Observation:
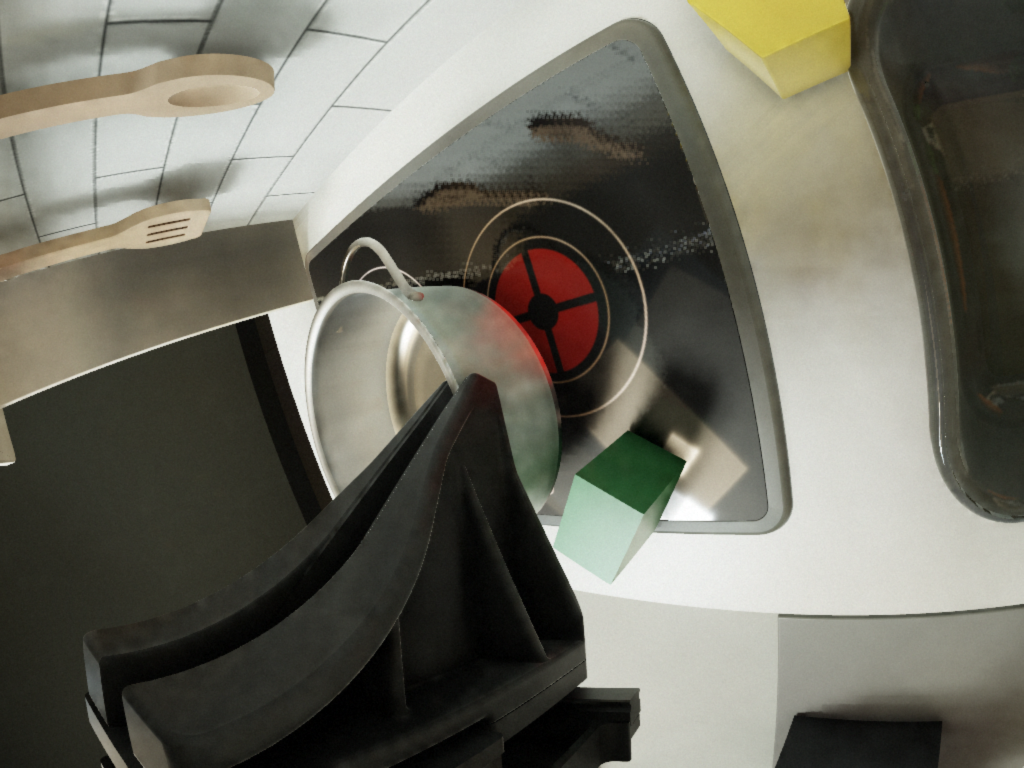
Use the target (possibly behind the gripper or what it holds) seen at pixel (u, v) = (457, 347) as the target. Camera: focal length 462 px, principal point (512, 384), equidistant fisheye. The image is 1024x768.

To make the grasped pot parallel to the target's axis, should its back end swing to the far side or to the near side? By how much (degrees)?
near side, 0.1 degrees
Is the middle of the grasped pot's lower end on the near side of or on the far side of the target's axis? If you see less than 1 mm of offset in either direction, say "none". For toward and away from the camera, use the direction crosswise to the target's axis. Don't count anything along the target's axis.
near side
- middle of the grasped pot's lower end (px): (470, 409)
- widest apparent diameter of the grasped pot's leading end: 220 px
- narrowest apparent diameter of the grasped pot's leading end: 144 px
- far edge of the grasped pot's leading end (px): (414, 427)
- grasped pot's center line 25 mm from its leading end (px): (426, 424)
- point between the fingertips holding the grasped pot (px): (468, 381)
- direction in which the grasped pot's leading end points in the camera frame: [0.67, -0.21, 0.71]
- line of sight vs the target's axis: 49.0 degrees
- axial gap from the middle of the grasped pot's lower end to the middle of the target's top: 16.7 mm
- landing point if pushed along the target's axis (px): (495, 397)
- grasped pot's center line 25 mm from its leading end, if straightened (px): (428, 429)
